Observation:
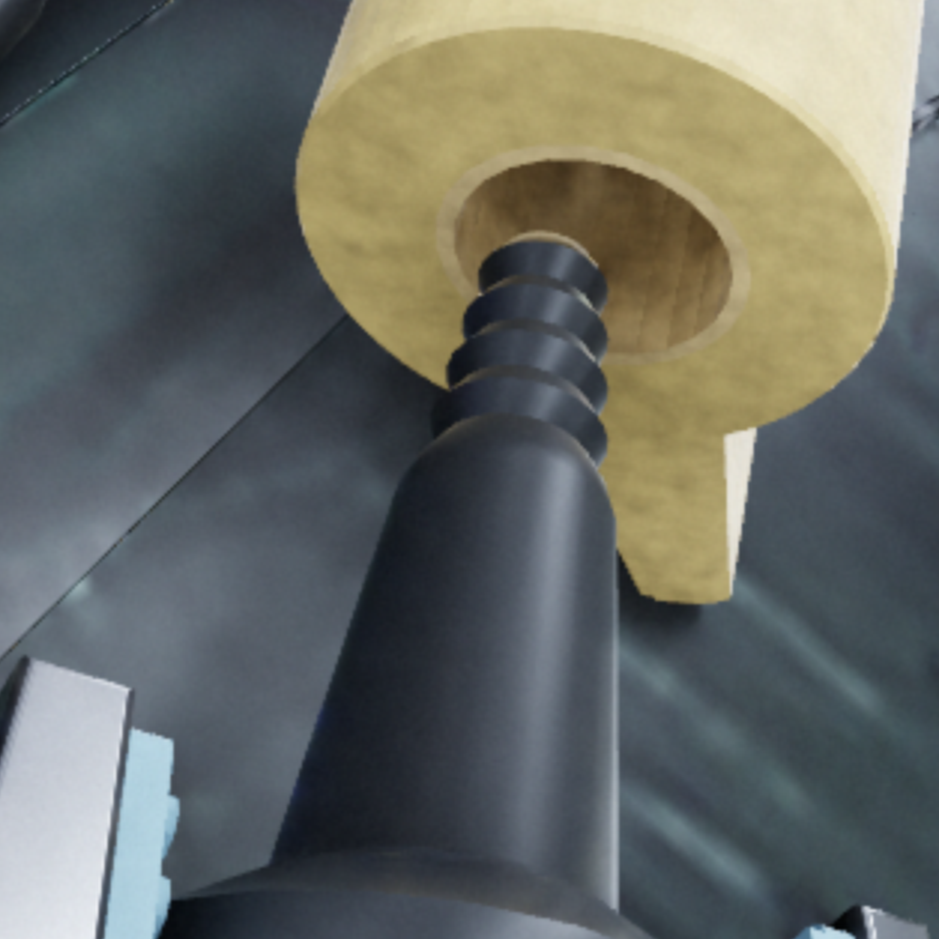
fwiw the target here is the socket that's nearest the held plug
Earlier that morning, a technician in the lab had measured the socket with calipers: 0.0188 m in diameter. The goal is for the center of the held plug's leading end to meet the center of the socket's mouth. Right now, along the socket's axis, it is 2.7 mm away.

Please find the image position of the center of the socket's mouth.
[592, 263]
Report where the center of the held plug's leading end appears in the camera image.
[548, 253]
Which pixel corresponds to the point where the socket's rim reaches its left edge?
[453, 227]
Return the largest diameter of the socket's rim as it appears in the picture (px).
285
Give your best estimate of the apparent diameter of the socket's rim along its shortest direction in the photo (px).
187
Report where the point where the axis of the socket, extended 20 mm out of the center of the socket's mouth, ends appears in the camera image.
[537, 507]
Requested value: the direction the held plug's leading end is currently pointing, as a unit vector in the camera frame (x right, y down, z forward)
[0.06, -0.83, 0.55]
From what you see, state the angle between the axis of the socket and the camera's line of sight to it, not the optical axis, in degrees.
49
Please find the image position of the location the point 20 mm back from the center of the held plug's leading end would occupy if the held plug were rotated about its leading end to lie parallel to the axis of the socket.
[486, 506]
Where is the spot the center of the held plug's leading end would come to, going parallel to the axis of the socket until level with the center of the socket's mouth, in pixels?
[556, 222]
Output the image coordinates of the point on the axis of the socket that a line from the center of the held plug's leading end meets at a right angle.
[585, 293]
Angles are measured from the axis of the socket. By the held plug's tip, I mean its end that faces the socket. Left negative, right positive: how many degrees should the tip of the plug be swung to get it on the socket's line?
3°
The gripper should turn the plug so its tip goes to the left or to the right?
So the tip goes to the right.
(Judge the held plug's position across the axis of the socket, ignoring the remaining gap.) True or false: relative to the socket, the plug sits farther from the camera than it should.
False
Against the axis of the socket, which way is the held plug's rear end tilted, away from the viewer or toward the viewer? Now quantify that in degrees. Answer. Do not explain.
2° toward
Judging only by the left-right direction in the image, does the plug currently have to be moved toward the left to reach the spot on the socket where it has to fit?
No
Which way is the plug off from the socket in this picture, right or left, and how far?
Left, 3.0 mm
